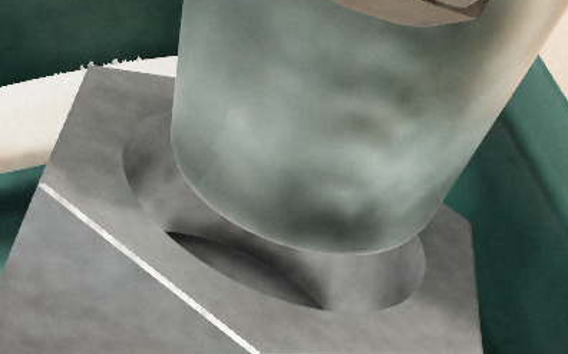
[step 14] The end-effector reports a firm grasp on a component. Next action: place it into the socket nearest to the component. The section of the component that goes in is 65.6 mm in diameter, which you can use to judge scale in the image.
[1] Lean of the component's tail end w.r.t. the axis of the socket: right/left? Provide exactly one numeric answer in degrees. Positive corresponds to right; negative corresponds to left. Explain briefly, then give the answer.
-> Leading end at (302, 173)
30 mm back along its center line: (346, 49)
If it were straight, that would be at (364, 50)
The difference has a component of 17.2 px left
At about 5.21 px/mm, that's 17.2 / 5.21 = 3.3 mm
Its tail end leans asin(3.3 / 30) = 6° that way, so its leading end points right
Answer: -6
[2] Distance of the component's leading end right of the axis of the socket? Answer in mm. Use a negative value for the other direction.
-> +1.4
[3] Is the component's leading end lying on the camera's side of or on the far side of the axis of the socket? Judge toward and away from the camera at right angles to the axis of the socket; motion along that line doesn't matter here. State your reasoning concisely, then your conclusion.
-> Leading end at (302, 173), socket at (278, 204)
Gap along the axis ≈ 5.3 mm
Pushed straight in, it lands at (291, 194)
Its miss has a component of 14.5 px away from the camera
Scale that way ≈ 2.35 px/mm
Offset = 14.5 / 2.35 = 6.2 mm
Answer: far side
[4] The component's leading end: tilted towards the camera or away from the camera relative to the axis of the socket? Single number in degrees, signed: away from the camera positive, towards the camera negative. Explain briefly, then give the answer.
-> If it were straight, the component would be seen about 63° from end-on
It's seen about 57° from end-on
Its tail end leans 63 - 57 = 6° towards the camera, so its leading end points away from the camera
Answer: +6
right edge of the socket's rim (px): (426, 278)
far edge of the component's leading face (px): (331, 112)
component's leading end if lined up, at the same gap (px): (289, 183)
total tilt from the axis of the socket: 8 deg
